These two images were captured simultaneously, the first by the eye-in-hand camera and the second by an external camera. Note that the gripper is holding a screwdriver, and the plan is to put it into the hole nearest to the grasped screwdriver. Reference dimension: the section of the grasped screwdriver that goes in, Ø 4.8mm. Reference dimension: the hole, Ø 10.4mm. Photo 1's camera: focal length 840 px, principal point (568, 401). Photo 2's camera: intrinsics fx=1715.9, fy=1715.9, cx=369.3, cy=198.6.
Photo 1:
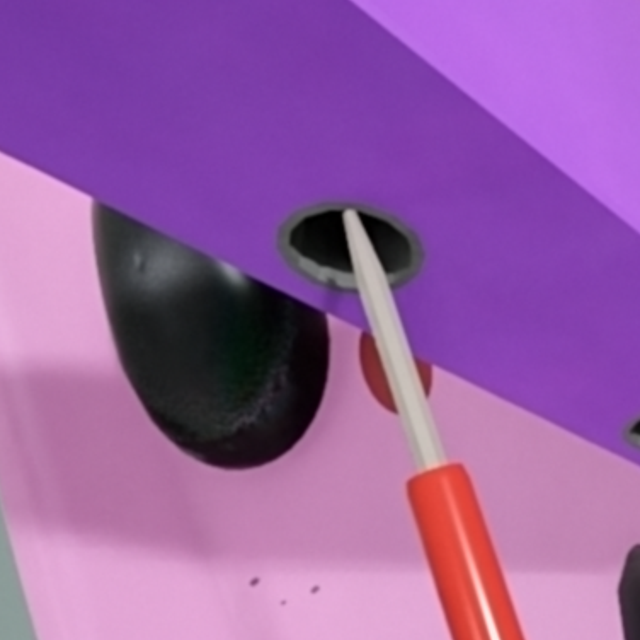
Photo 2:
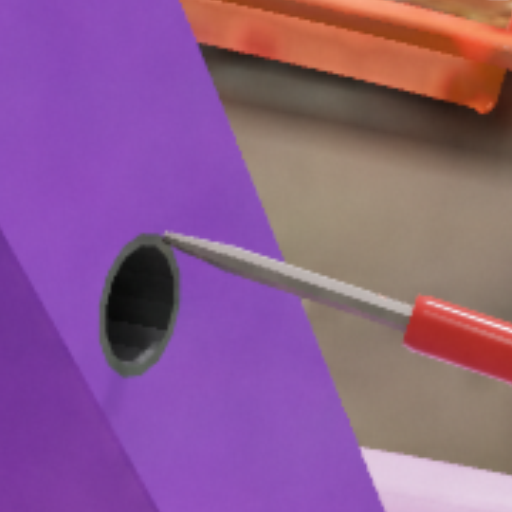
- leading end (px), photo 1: (349, 213)
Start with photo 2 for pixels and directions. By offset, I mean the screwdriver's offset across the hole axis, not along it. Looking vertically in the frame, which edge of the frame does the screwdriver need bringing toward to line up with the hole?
The bottom edge
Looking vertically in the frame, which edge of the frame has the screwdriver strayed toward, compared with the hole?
The top edge
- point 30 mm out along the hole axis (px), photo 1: (315, 600)
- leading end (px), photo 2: (163, 236)
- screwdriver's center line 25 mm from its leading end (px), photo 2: (445, 331)
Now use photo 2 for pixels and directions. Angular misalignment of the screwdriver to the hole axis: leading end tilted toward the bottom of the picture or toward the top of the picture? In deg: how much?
up, 9 degrees
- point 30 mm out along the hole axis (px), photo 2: (466, 364)
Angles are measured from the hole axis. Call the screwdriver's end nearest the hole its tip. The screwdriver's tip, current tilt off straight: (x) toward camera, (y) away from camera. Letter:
x
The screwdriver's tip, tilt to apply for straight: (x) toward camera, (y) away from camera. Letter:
y
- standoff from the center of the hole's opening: 1 mm
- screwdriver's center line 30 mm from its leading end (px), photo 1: (469, 581)
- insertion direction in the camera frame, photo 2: [-0.89, -0.13, 0.43]
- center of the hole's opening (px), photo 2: (141, 305)
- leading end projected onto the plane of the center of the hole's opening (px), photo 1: (350, 202)
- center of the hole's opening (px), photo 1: (351, 251)
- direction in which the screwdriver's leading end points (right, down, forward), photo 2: [-0.94, -0.31, 0.10]
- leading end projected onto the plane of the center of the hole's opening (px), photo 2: (152, 234)
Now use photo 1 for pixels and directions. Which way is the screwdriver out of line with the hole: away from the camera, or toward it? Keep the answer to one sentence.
It is out of line toward the camera.
